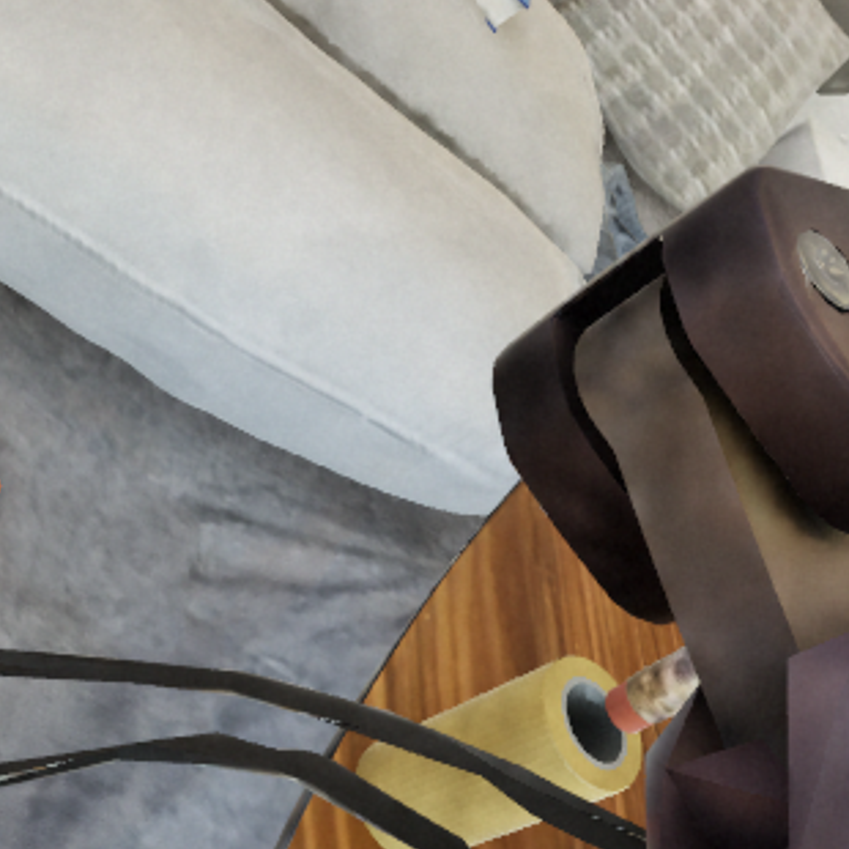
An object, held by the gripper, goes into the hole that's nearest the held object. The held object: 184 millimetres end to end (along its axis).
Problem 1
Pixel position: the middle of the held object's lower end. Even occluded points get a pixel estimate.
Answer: x=620, y=712
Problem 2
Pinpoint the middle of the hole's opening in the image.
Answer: x=594, y=723
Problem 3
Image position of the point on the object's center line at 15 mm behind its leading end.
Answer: x=679, y=680
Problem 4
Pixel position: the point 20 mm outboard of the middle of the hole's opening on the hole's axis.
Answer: x=679, y=686
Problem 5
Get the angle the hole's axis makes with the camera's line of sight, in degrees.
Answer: 53 degrees
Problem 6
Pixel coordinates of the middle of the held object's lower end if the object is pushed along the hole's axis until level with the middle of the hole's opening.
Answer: x=595, y=723
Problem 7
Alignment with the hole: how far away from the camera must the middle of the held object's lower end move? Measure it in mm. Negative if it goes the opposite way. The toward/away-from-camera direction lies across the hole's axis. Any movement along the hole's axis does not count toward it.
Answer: -0.1
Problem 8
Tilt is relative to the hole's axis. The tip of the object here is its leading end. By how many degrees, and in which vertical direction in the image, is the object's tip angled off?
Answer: 4° down
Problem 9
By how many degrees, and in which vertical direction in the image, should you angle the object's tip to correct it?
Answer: 4° up
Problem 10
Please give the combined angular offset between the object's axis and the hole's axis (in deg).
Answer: 5 degrees
